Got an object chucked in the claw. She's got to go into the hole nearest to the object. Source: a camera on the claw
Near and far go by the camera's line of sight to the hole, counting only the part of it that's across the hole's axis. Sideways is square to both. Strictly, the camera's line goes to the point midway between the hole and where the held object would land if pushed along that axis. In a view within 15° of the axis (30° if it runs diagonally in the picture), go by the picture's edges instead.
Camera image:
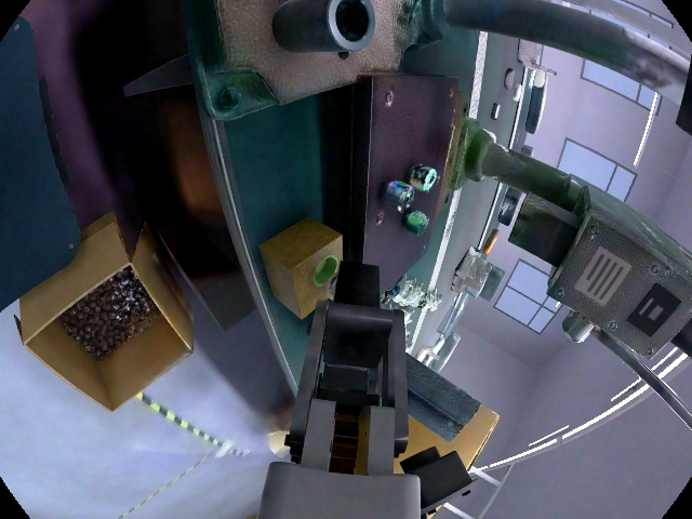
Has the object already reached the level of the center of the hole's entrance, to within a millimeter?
no

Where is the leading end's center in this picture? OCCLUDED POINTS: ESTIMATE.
(331,281)

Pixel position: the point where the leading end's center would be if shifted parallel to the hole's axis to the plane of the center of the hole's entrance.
(320,273)

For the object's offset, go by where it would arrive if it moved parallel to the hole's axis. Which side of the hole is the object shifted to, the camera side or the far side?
The camera side, 4.0 mm.

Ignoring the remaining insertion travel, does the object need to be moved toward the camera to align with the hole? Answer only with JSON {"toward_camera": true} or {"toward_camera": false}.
{"toward_camera": false}

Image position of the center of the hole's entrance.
(326,270)

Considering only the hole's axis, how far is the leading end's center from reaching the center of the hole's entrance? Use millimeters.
10.2 mm

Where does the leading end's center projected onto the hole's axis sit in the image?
(337,278)

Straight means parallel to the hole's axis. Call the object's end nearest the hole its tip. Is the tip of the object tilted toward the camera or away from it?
toward

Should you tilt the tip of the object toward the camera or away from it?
away

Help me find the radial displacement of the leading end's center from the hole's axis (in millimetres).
5.4
